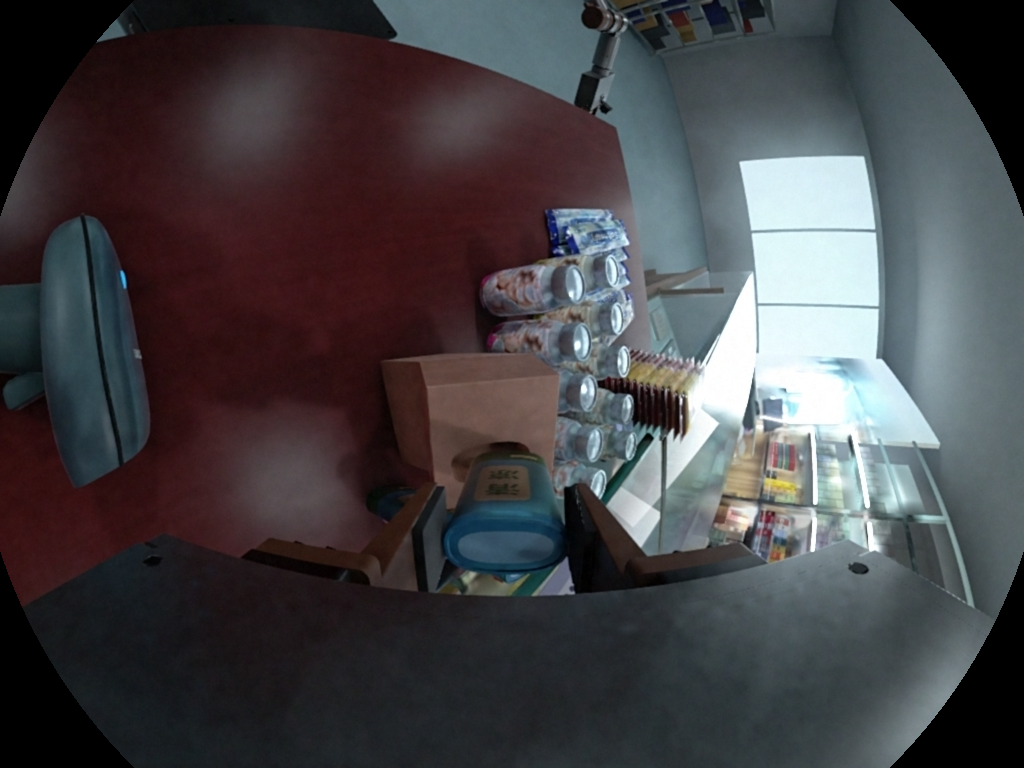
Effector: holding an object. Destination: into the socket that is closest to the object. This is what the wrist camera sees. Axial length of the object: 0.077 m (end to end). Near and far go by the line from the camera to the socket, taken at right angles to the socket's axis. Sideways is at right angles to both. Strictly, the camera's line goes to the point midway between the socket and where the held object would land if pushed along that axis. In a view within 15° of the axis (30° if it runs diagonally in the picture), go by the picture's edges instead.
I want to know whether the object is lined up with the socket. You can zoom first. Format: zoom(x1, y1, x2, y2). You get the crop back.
zoom(380, 370, 660, 650)
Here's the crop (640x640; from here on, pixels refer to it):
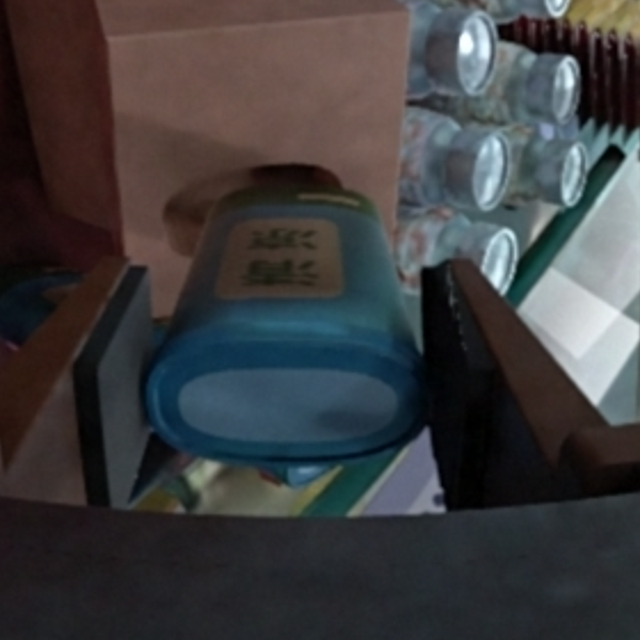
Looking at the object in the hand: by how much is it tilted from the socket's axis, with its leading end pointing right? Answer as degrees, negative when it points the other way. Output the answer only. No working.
10
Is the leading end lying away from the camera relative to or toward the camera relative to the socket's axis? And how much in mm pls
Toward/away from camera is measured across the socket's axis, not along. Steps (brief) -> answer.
Leading end at (294, 229), socket at (255, 213)
Gap along the axis ≈ 7.5 mm
Pushed straight in, it lands at (284, 211)
Its miss has a component of 12.6 px away from the camera
Scale that way ≈ 3.53 px/mm
Offset = 12.6 / 3.53 = 3.6 mm
=> away, 3.6 mm
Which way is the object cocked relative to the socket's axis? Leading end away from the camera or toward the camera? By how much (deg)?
away, 21 deg
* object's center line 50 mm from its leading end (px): (290, 325)
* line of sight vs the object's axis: 19 deg
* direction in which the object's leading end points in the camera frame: [0.00, -0.10, 1.00]
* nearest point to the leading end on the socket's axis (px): (264, 230)
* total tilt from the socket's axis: 23 deg
